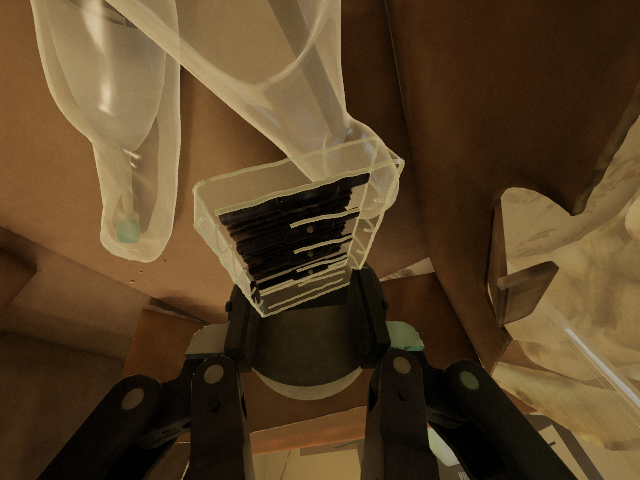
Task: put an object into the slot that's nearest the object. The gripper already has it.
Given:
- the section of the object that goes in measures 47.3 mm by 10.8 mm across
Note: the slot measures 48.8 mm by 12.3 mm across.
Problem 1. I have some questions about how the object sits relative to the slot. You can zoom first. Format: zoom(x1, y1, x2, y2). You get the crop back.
zoom(130, 110, 470, 450)
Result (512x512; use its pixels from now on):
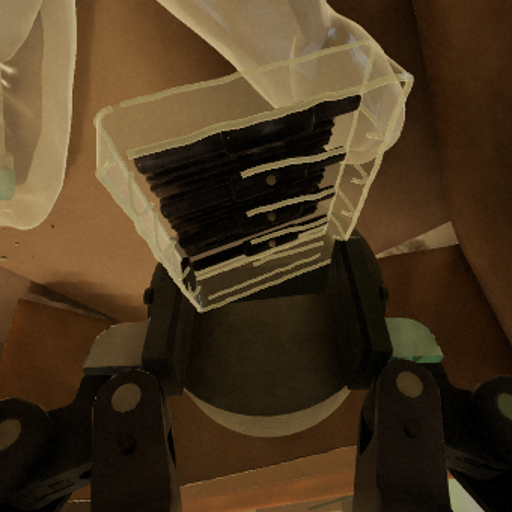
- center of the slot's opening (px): (267, 281)
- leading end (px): (267, 271)
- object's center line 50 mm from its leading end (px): (262, 188)
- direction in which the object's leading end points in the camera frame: [-0.03, 0.51, 0.86]
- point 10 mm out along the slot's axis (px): (266, 266)
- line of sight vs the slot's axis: 27 degrees
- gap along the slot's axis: 7 mm
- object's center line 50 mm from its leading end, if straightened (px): (259, 156)
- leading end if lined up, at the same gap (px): (266, 270)
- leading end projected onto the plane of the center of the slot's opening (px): (268, 281)
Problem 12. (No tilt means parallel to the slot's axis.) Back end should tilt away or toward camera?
away
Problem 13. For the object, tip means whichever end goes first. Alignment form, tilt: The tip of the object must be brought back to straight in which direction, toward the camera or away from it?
The tip must be brought back 10° toward the camera.
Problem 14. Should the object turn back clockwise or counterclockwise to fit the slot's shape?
clockwise
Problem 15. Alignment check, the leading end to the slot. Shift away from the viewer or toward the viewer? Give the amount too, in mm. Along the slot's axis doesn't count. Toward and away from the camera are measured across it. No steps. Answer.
0 mm
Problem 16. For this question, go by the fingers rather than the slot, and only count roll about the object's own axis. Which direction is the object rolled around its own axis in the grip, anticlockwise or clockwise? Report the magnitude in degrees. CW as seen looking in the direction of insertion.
anticlockwise, 20 degrees
